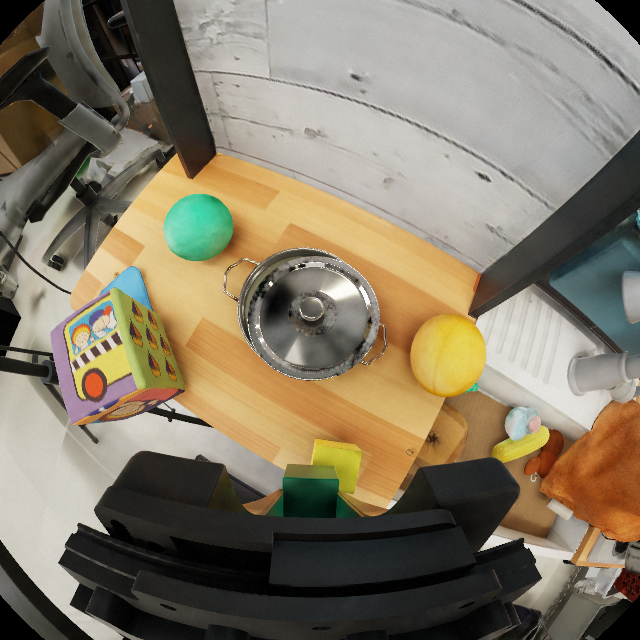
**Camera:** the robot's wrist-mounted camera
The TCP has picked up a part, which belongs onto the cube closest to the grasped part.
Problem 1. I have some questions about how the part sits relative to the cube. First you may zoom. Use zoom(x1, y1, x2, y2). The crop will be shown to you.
zoom(190, 380, 370, 560)
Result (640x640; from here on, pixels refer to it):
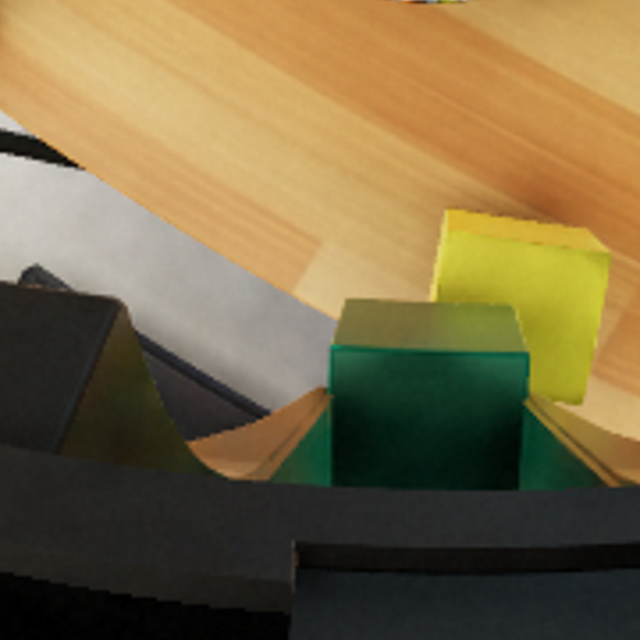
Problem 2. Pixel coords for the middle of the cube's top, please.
(516, 321)
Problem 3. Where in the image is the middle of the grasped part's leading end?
(426, 377)
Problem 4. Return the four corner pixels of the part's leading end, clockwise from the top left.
(344, 295), (515, 302), (506, 453), (340, 446)
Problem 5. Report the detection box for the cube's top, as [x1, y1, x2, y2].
[418, 229, 614, 407]
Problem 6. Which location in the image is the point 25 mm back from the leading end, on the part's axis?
(426, 430)
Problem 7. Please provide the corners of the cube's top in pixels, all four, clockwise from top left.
(447, 229), (614, 253), (583, 407), (418, 385)
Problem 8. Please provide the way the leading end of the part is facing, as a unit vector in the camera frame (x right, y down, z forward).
[-0.03, 0.23, 0.97]
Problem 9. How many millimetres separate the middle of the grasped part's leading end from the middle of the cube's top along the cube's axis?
4.0 mm
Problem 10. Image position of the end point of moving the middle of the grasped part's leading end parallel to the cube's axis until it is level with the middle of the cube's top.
(426, 371)
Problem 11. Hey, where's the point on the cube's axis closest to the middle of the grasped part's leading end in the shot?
(518, 327)
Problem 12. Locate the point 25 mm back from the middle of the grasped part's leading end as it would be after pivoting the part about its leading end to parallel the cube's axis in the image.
(424, 426)
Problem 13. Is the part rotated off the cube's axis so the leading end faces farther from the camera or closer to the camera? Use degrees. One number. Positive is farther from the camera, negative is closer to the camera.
-1
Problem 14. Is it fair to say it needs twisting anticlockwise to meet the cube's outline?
No
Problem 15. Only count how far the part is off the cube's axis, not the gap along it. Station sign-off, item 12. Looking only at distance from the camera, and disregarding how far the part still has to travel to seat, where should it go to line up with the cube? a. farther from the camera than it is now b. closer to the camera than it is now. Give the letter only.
b
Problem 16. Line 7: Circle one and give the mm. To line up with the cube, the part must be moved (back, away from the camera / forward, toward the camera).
Forward, toward the camera, 7.7 mm
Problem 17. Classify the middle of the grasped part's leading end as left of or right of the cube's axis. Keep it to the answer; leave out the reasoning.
left
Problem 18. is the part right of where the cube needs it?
no
